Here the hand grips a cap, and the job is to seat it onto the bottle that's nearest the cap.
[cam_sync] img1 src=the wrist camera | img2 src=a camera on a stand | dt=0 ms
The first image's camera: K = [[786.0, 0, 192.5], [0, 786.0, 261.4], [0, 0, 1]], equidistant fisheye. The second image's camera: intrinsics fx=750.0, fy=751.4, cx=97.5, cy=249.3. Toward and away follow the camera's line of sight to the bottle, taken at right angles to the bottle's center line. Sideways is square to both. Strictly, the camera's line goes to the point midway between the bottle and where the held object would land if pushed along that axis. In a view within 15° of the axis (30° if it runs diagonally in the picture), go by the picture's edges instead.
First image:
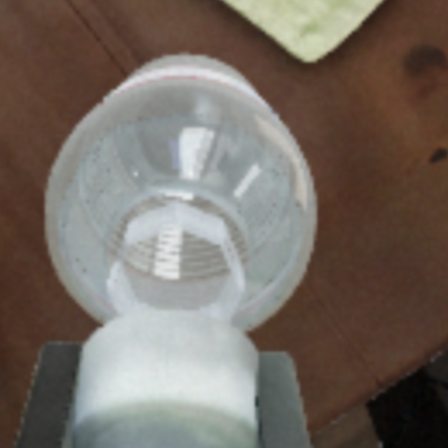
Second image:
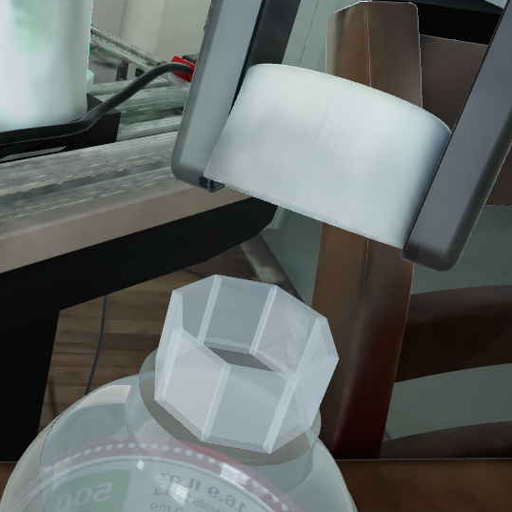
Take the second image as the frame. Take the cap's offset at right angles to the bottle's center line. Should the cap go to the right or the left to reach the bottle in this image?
The left
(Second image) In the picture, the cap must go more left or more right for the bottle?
More left
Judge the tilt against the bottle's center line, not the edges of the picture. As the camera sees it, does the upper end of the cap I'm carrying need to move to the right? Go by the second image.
No
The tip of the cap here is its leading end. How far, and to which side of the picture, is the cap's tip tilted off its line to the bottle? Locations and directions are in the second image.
3° to the left
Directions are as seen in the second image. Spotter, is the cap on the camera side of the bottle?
No
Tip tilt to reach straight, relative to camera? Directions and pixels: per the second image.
25° away from the camera.
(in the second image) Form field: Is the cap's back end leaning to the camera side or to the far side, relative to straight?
The back end leans 25° to the far side.
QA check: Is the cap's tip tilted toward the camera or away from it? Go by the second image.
The tip is tilted 25° toward the camera.
